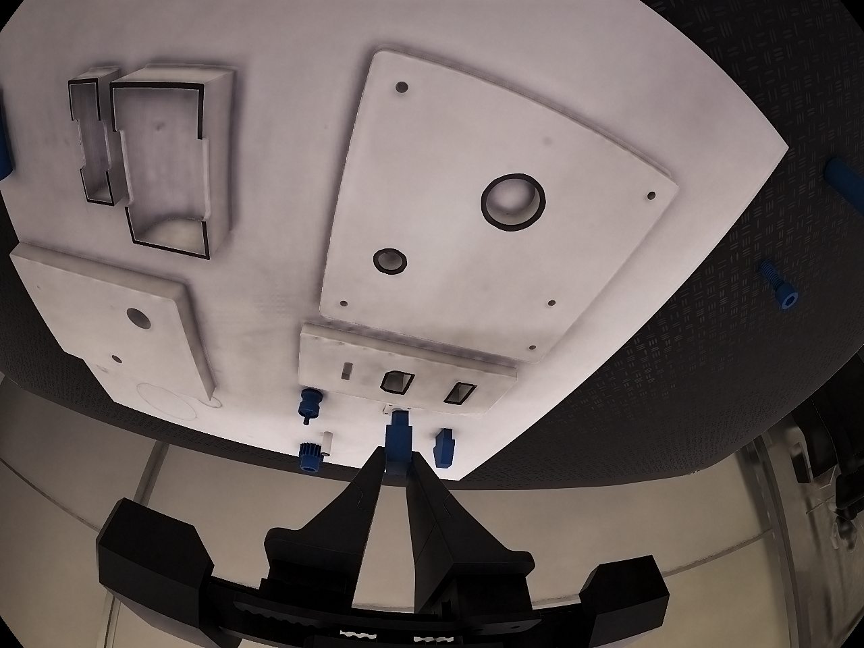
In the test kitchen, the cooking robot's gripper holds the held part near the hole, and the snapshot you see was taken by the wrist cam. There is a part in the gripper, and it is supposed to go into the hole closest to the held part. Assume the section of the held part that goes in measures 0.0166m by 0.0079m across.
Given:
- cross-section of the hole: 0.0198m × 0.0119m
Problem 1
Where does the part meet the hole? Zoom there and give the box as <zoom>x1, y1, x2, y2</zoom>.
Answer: <zoom>330, 310, 500, 480</zoom>
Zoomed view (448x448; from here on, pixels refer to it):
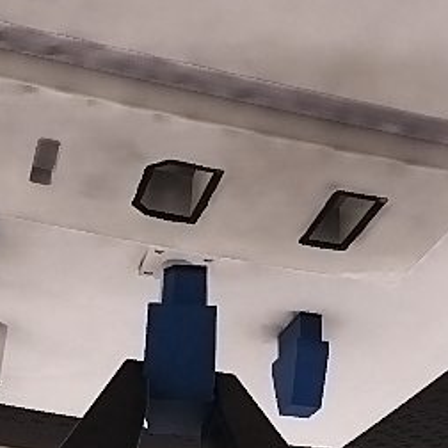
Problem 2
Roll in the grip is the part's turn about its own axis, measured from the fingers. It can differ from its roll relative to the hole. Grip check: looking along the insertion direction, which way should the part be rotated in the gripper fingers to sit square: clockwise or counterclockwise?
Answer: Clockwise
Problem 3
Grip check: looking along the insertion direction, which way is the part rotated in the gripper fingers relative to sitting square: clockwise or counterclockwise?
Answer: Counterclockwise
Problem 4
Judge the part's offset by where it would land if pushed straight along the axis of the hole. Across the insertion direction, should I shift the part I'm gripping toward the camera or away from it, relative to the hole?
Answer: I should shift it away from the camera.
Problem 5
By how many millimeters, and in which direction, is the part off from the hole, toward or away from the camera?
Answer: 5 mm toward the camera
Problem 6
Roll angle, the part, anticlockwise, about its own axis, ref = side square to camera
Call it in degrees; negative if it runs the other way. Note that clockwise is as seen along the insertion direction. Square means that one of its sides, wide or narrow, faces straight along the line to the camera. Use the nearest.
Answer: +3
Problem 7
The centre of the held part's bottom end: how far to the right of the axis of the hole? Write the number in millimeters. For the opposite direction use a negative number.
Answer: +4
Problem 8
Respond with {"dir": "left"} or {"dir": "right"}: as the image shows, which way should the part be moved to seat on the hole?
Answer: {"dir": "left"}
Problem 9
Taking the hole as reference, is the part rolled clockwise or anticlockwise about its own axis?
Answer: anticlockwise
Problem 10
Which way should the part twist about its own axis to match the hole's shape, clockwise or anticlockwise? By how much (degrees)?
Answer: clockwise, 16°
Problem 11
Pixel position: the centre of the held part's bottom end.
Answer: (186, 284)
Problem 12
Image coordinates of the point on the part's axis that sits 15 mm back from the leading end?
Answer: (182, 358)
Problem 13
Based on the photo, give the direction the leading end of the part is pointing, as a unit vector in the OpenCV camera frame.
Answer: [0.01, -0.76, 0.65]
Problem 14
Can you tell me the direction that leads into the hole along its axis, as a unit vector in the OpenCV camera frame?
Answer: [0.01, -0.75, 0.66]
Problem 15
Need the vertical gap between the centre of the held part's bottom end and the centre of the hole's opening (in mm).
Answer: 24 mm
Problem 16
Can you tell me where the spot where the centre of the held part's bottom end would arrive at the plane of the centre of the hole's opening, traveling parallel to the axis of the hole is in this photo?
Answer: (193, 179)
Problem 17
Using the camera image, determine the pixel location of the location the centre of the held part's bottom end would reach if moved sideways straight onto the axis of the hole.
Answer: (166, 295)
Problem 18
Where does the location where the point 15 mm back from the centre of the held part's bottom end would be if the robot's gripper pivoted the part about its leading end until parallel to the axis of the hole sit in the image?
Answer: (181, 357)
